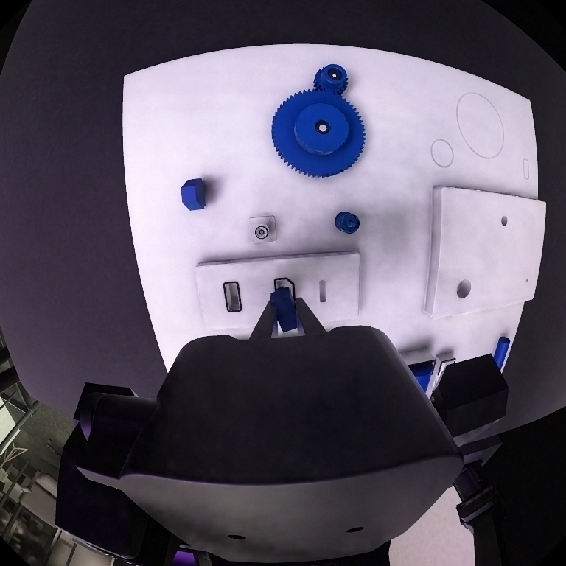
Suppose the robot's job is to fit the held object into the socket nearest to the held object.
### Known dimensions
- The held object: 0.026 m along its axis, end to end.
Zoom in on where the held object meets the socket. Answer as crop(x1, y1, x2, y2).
crop(230, 240, 330, 340)
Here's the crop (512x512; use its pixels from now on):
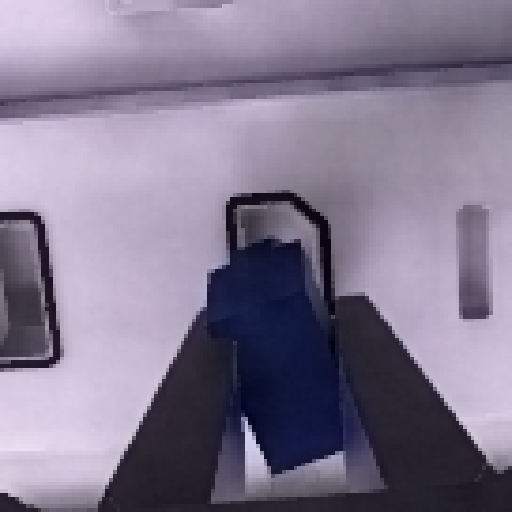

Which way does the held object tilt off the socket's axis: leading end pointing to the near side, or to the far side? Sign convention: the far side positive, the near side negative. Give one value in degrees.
-1

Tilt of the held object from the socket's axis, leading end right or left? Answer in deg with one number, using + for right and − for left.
1

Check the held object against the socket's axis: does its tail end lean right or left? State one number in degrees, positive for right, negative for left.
-1

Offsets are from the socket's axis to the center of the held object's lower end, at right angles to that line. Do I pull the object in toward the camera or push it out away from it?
Pull it in toward the camera, 0.9 mm.

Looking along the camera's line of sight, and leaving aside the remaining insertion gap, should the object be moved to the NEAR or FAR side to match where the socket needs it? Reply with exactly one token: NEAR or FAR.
NEAR
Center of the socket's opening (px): (281, 271)
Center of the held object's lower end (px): (281, 296)
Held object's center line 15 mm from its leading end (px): (284, 344)
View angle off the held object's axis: 23 degrees
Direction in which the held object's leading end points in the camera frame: [-0.02, -0.34, 0.94]
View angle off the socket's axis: 21 degrees
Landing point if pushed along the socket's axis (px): (279, 277)
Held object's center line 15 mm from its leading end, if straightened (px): (285, 342)
